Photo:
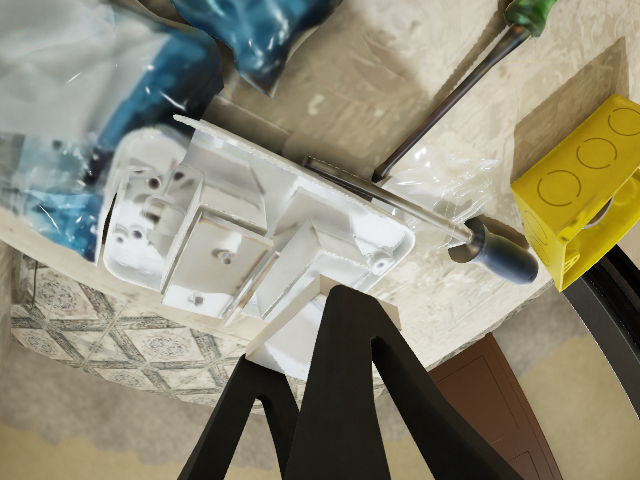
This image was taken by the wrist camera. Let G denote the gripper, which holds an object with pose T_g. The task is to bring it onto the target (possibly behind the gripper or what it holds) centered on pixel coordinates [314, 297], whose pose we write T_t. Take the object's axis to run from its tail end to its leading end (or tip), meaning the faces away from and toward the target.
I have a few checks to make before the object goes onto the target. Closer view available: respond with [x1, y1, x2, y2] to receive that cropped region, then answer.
[100, 130, 430, 460]
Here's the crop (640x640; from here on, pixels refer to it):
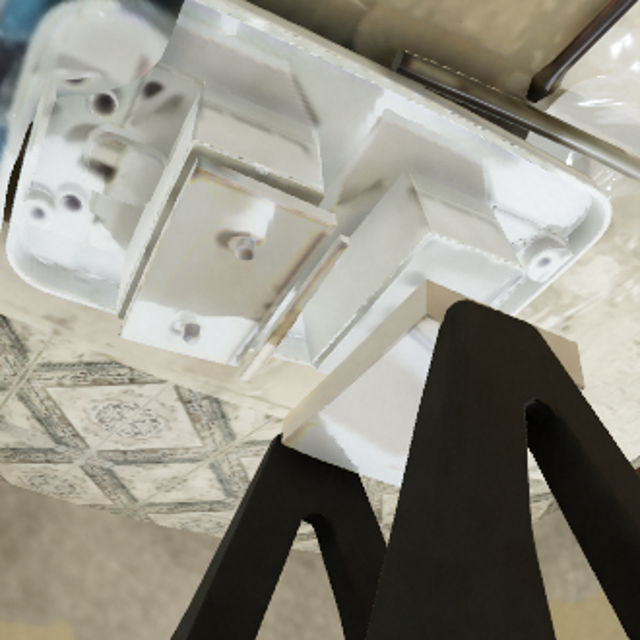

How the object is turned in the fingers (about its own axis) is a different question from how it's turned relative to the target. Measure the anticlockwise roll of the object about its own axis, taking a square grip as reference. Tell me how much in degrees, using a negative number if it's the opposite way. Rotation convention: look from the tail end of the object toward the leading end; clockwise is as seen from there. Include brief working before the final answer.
Across its leading end, its midline runs from (339, 361) to (487, 409)
Square in the fingers, that would run from (343, 357) to (481, 412)
So it's rolled about 6° anticlockwise
Answer: 6

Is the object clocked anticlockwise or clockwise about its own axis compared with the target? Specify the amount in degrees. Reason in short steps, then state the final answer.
Across its leading end, its midline runs from (339, 361) to (487, 409)
Matched to the target, that would run from (341, 359) to (484, 411)
So it's rolled about 3° anticlockwise
Answer: anticlockwise, 3 deg

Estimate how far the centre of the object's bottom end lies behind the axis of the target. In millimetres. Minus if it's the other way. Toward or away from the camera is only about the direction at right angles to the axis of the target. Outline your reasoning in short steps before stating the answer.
Leading end at (417, 387), target at (415, 324)
Gap along the axis ≈ 24.2 mm
Pushed straight on, it lands at (391, 277)
Its miss has a component of 51.2 px toward the viewer
Scale that way ≈ 3.2 px/mm
Offset = 51.2 / 3.2 = 16.0 mm
Answer: -16.0

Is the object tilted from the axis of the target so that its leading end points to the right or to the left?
right

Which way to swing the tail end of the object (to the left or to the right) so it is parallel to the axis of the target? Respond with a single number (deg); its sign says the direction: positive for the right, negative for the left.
12

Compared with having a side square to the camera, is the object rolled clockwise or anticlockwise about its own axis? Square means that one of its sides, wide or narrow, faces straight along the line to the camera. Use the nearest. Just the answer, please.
clockwise
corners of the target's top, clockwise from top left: (435, 232), (528, 266), (400, 391), (313, 373)
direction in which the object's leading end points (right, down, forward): [0.00, -0.67, 0.74]
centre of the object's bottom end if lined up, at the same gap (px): (441, 427)
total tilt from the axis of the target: 12 deg
